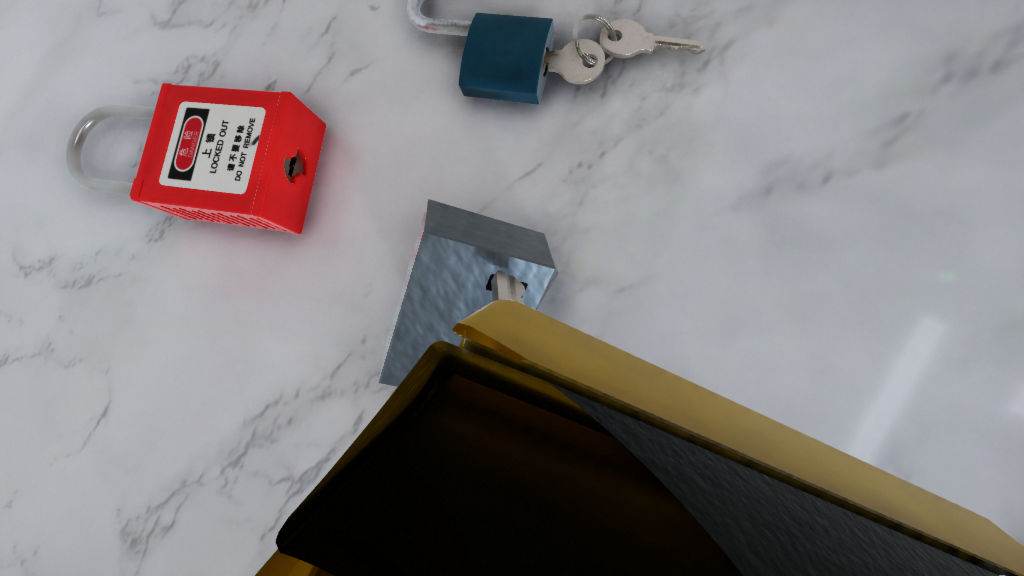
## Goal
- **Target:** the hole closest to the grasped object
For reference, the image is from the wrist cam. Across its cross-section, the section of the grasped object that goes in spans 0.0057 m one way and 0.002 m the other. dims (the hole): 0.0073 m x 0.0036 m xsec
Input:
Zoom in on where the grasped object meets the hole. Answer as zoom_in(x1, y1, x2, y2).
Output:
zoom_in(440, 200, 560, 320)
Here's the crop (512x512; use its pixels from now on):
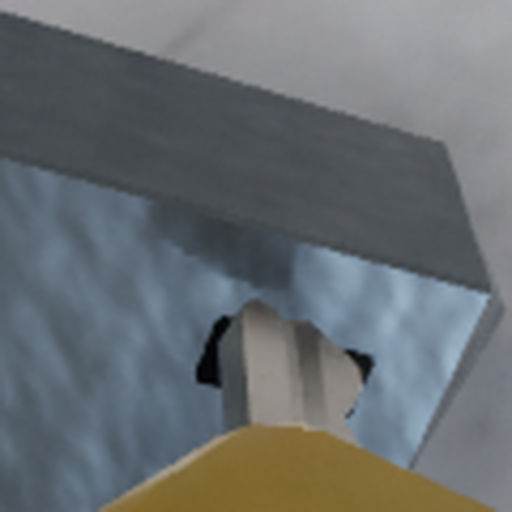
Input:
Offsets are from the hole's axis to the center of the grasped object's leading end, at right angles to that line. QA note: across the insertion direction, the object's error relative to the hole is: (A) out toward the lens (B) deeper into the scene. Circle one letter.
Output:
A
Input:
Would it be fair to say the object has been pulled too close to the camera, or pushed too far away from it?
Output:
pulled
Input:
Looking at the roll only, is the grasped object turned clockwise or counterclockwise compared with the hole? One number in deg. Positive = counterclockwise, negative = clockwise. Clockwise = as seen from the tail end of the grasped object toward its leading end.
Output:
-7
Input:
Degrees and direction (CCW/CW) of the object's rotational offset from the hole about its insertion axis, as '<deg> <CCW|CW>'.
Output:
7 CW
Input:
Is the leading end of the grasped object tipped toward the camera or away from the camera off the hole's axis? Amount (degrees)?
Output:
0 deg
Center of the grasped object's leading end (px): (278, 322)
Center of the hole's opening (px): (284, 369)
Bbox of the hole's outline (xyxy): [191, 313, 377, 422]
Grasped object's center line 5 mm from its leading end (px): (286, 388)
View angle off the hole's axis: 33 deg
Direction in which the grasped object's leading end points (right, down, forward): [-0.08, -0.55, 0.83]
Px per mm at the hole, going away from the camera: 19.5
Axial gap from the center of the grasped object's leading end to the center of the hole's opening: 2.0 mm
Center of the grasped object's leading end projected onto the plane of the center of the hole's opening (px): (274, 297)
